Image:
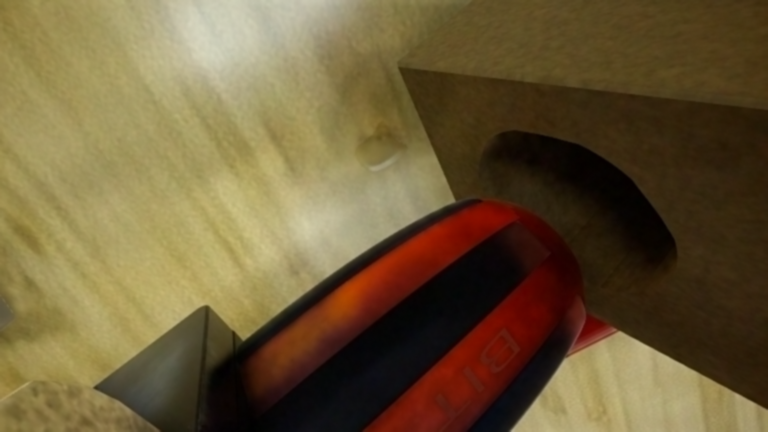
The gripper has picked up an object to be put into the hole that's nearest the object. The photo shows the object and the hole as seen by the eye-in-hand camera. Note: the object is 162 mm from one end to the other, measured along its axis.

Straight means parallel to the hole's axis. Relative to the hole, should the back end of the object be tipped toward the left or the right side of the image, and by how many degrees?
Toward the right side, 6 degrees
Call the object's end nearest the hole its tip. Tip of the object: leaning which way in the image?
Right
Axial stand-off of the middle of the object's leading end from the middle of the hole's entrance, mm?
5 mm
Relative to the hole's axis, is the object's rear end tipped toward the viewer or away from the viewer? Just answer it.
away
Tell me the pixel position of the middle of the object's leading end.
(540, 240)
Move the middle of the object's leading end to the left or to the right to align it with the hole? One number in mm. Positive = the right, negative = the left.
0
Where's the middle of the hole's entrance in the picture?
(561, 216)
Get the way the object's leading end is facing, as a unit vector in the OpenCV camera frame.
[0.77, -0.61, 0.16]
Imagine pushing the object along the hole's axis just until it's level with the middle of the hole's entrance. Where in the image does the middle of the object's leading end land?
(561, 217)
